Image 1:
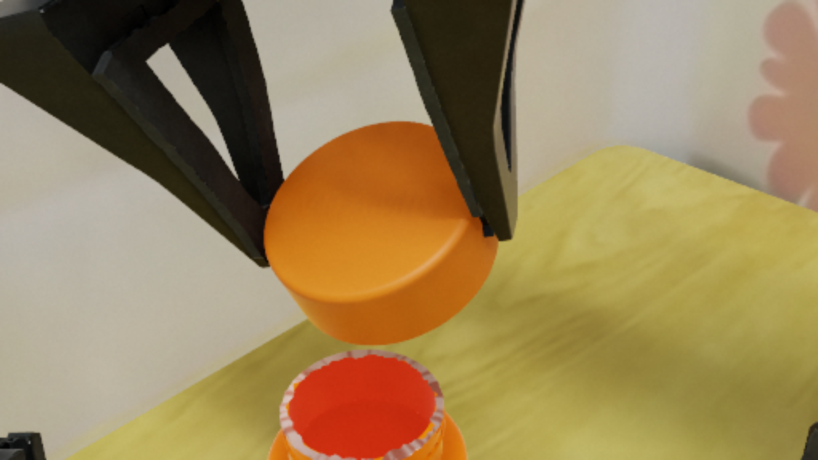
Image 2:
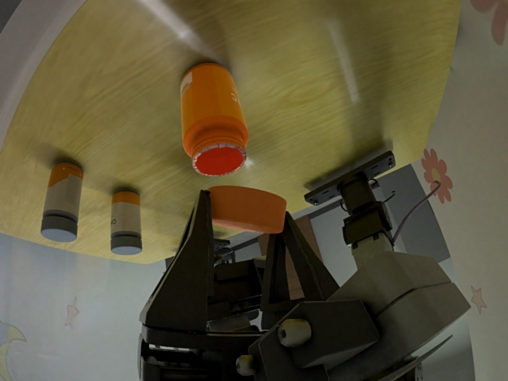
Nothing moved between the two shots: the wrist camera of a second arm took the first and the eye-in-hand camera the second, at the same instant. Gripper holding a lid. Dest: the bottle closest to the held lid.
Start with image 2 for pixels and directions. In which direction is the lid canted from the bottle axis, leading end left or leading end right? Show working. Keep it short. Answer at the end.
Leading end at (246, 197)
10 mm back along its center line: (244, 213)
If it were straight, that would be at (250, 212)
The difference has a component of 6.0 px left
At about 1.64 px/mm, that's 6.0 / 1.64 = 3.7 mm
Its tail end leans asin(3.7 / 10) = 22° that way, so its leading end points right
=> right
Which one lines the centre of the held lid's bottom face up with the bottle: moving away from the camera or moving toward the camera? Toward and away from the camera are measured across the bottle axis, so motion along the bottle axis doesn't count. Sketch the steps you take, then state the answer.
Image 2: leading end at (246, 197), bottle at (220, 162)
Image 1: leading end at (394, 251), bottle at (362, 402)
Let g be the gap along the axis, d the offset away from image 2's camera, and s the offset to the right in image 2
s ≈ 12.5 mm
In image 2 it looks 24.7 mm out along the axis: 0.82 g + 0.57 d - 0.03 s = 24.7
In image 1 it looks 33.6 mm out along the axis: 0.71 g - 0.68 d + 0.15 s = 33.6
Solving: g = 36.5 mm, d = -8.5 mm
=> away
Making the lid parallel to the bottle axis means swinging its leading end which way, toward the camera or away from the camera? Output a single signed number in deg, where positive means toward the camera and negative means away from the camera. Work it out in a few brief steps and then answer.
If it were straight, the lid would be seen about 65° from end-on
It's seen about 77° from end-on
Its tail end leans 77 - 65 = 12° away from the camera, so its leading end points toward the camera
=> -12
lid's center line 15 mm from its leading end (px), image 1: (371, 212)
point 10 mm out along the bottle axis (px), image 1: (359, 372)
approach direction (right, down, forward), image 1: [0.04, 0.84, 0.55]
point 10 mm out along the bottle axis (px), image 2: (222, 173)
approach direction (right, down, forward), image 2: [-0.22, -0.87, 0.44]
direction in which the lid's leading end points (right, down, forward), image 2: [0.15, -0.96, 0.26]
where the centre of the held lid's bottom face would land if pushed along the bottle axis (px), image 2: (235, 151)
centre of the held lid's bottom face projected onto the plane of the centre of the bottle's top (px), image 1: (400, 367)
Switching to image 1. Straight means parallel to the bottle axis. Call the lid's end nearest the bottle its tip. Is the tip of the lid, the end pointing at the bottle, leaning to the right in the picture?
Yes
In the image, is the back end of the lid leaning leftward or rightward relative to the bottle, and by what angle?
Leftward, 18°
